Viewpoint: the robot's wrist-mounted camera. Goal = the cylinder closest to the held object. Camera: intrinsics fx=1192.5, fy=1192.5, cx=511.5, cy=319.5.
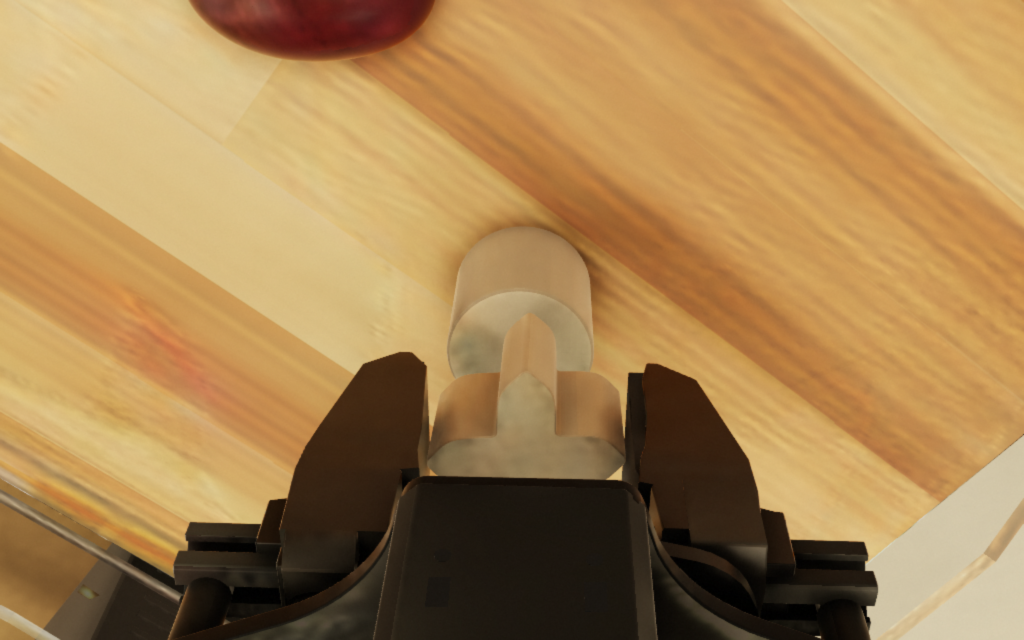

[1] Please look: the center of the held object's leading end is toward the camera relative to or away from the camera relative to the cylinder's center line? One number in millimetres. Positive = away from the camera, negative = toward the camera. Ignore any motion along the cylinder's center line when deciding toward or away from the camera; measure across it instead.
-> 0.6

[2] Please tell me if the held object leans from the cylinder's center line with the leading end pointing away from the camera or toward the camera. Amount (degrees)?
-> away, 5 degrees

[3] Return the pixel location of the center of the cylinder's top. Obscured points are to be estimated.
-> (520, 354)

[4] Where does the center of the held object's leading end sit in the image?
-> (529, 395)

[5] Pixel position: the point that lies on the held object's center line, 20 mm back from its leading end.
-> (526, 448)

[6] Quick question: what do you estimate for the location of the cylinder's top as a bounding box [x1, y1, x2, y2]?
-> [446, 289, 594, 416]

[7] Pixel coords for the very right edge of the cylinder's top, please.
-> (594, 357)

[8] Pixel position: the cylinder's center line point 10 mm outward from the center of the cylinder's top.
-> (518, 381)

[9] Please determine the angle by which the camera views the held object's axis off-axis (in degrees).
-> 27 degrees

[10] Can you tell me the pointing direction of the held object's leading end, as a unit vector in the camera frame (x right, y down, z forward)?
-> [0.04, -0.40, 0.92]

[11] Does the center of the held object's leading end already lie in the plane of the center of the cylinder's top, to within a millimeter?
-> no

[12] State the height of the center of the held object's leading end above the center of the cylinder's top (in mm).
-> 13.6 mm

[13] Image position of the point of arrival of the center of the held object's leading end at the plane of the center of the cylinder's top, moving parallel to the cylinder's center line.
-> (530, 357)

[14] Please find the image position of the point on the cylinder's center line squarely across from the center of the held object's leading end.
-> (518, 391)

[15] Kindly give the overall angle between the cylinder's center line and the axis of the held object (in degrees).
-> 5 degrees
